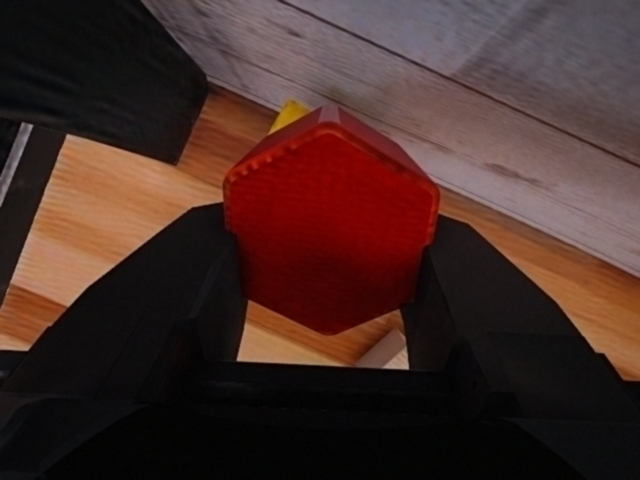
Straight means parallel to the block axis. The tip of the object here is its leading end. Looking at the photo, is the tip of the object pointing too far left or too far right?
It's pointing too far right.
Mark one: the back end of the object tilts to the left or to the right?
left
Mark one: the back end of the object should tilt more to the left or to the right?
right
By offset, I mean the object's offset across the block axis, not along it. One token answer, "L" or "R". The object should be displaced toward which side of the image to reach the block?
L
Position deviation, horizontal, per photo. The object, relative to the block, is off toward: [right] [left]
Right
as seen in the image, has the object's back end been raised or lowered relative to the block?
it's been lowered.
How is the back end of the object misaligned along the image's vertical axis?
Tilted down
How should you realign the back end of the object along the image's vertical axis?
Tilt it up
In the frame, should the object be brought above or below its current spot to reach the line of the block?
Above
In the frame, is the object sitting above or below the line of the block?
Below
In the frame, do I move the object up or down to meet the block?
up
